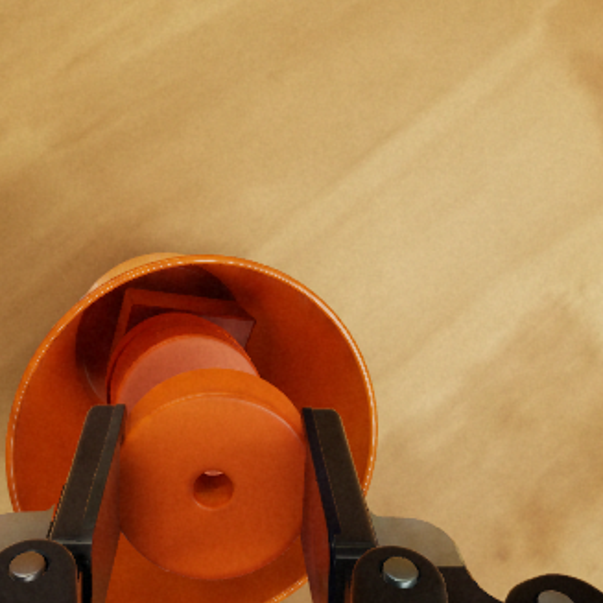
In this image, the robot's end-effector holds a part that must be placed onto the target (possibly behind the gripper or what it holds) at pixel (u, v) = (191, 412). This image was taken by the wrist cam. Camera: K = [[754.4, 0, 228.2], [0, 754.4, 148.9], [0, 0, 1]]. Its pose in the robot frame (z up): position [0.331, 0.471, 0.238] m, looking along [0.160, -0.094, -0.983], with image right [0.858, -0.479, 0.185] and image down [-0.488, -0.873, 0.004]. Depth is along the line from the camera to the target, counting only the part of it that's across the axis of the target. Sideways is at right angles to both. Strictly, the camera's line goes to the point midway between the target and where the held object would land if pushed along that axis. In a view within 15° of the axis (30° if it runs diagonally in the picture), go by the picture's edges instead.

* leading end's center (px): [213, 456]
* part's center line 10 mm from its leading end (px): [213, 489]
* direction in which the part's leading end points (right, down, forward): [-0.02, -0.18, 0.98]
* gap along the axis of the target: 34 mm
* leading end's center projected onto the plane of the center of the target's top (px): [189, 397]
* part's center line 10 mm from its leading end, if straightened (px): [223, 479]
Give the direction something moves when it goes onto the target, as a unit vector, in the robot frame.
[0.00, 0.00, -1.00]
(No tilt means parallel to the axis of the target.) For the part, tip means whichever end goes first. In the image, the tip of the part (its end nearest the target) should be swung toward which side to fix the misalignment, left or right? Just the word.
left
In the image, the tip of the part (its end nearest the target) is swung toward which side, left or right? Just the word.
right
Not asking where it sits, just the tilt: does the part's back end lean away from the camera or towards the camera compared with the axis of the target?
away
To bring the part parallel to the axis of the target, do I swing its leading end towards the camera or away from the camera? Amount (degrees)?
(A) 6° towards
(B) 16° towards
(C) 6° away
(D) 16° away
C
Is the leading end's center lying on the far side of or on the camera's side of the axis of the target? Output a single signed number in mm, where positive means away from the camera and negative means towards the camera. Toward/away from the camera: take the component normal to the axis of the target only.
-4
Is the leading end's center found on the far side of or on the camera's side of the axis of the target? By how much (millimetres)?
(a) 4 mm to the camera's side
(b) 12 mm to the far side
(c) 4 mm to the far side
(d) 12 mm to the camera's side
a
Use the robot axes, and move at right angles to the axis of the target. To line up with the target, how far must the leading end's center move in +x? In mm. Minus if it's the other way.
-1
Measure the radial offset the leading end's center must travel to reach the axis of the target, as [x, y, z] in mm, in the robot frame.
[-1.3, -3.5, 0.0]
